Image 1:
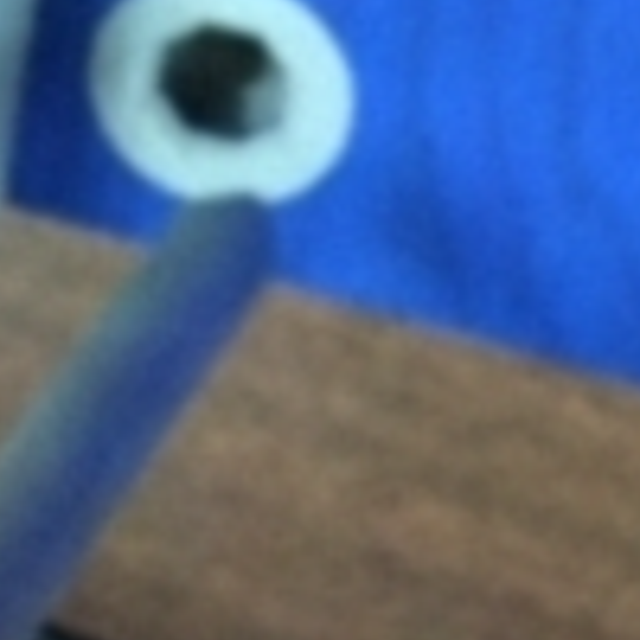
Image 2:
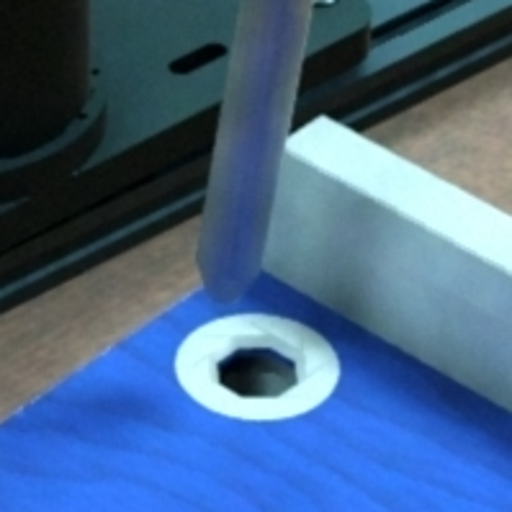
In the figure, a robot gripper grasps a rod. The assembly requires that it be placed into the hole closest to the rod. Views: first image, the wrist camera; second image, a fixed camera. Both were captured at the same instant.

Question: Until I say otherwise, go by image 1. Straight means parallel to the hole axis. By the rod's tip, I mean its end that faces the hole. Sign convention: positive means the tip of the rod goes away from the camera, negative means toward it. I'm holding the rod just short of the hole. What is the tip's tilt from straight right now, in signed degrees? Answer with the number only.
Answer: 2
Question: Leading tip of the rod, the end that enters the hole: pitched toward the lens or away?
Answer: Away
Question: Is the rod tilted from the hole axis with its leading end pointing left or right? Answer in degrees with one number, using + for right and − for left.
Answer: 7
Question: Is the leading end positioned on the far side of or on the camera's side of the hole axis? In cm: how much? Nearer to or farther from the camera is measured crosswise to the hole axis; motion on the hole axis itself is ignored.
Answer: far side, 0.05 cm
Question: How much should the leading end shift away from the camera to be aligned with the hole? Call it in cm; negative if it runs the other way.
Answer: -0.05
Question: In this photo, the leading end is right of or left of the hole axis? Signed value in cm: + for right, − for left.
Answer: 0.50
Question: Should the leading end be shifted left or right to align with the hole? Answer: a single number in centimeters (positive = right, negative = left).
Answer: -0.50
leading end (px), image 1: [249, 212]
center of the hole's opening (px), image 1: [219, 89]
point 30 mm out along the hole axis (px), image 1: [112, 323]
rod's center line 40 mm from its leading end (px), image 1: [27, 524]
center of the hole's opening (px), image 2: [257, 366]
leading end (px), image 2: [222, 297]
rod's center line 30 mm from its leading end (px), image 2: [265, 63]
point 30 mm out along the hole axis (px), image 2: [269, 146]
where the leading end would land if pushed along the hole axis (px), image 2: [218, 381]
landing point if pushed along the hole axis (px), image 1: [285, 125]
